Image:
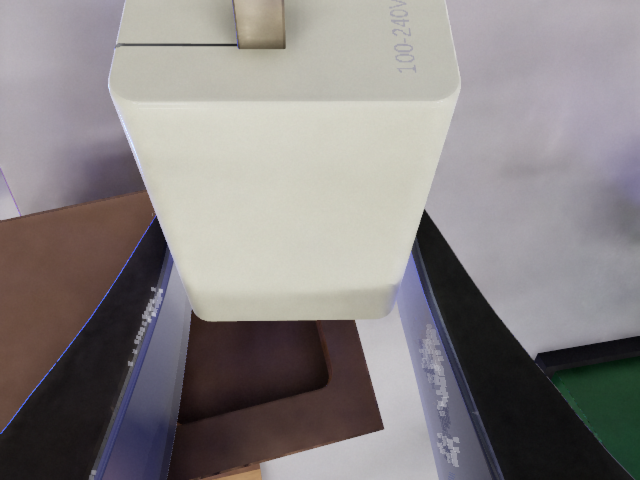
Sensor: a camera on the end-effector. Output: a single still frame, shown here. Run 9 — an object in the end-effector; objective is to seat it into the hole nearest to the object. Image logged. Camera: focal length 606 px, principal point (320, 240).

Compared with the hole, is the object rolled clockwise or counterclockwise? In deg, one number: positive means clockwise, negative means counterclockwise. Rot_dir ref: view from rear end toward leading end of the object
+13
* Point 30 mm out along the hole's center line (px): (225, 324)
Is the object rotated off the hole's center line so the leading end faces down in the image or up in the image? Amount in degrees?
Down, 14°
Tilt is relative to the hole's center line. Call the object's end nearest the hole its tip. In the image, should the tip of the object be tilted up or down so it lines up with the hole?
up
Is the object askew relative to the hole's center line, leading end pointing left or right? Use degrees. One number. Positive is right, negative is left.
+1
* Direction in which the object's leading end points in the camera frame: [-0.02, 0.51, 0.86]
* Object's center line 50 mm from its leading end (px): (289, 97)
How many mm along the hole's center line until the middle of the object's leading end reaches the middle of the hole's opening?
Unclear from nearly end-on: about 22 to 39 mm. A side view would help.
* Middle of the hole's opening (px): (237, 342)
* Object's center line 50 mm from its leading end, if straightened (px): (296, 164)
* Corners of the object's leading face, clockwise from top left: (201, 197), (384, 196), (396, 320), (190, 322)
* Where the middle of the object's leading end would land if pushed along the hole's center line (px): (292, 280)
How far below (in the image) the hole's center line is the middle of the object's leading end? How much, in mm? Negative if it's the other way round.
-16.5
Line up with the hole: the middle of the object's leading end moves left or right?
Left
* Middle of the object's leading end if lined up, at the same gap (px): (227, 327)
